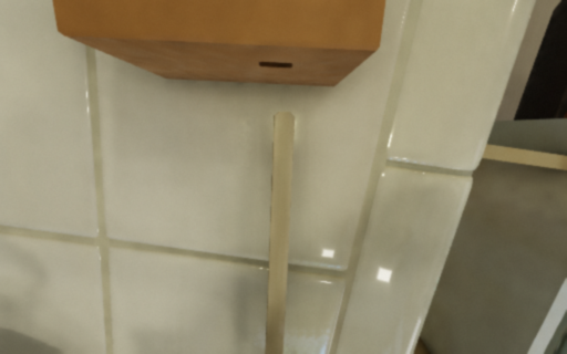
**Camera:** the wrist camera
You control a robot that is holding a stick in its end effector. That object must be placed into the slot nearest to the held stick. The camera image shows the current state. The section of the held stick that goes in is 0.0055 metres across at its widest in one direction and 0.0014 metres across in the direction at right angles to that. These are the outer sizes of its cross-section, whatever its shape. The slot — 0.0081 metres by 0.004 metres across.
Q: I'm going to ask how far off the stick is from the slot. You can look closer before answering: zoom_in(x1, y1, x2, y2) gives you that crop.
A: zoom_in(200, 30, 390, 220)
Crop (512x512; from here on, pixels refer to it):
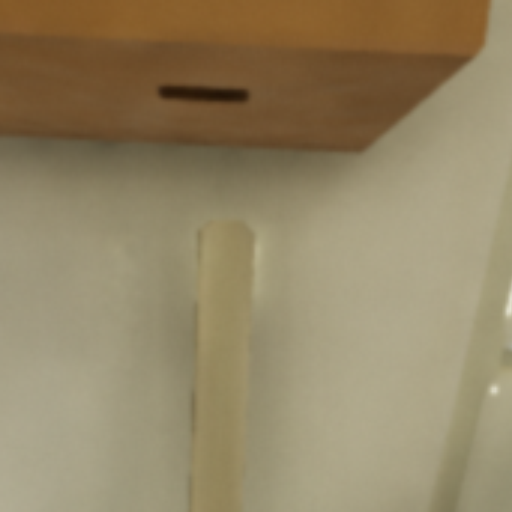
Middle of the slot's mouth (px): (204, 94)
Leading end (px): (227, 220)
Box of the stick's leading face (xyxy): [198, 217, 256, 223]
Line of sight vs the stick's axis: 81 degrees
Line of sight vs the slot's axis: 75 degrees
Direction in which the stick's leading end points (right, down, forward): [0.05, -0.99, -0.14]
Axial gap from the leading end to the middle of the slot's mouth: 10.7 mm
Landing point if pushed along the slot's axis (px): (233, 96)
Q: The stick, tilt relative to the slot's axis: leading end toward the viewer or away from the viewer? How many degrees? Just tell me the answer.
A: Away, 5 degrees
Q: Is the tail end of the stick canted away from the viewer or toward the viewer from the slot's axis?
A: Toward
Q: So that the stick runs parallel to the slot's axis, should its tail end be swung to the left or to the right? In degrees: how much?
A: 0 degrees
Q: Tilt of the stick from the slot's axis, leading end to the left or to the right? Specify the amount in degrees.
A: 0 degrees
